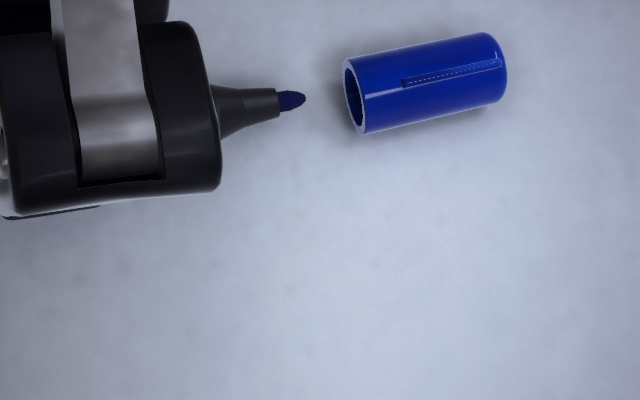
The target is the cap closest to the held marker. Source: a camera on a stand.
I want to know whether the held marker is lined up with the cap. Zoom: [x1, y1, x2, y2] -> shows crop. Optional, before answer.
[190, 0, 390, 200]
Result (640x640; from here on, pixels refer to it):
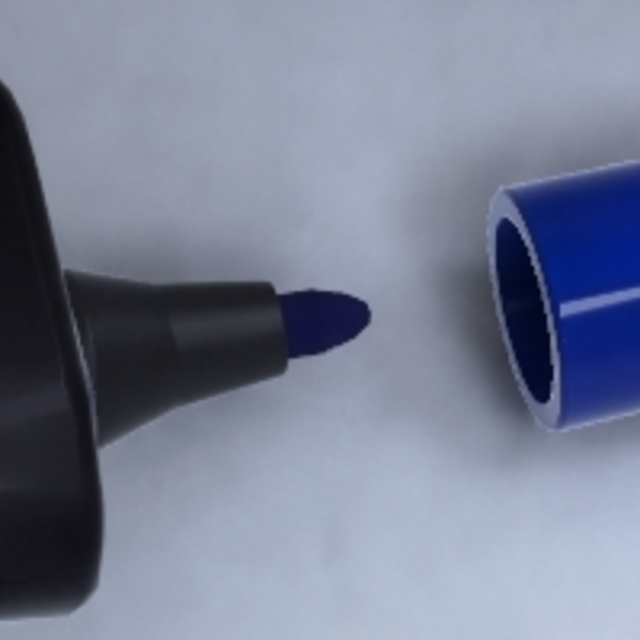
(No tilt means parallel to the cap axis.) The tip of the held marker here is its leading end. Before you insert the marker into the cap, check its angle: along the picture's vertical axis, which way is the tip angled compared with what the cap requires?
Down
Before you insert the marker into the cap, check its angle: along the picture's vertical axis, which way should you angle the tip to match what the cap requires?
Up
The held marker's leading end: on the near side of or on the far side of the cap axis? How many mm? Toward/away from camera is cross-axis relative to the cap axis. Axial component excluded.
0.9 mm to the near side
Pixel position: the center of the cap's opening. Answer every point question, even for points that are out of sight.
(524, 311)
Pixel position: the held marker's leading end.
(371, 312)
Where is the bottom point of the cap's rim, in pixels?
(544, 405)
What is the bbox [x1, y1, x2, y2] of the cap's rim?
[495, 217, 553, 404]
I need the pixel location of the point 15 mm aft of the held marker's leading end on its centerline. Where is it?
(163, 346)
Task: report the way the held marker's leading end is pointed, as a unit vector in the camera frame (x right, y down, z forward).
[0.95, -0.18, 0.24]
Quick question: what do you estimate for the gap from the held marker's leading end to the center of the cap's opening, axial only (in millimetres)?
11.0
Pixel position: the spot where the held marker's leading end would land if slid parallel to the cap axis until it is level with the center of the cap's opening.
(520, 279)
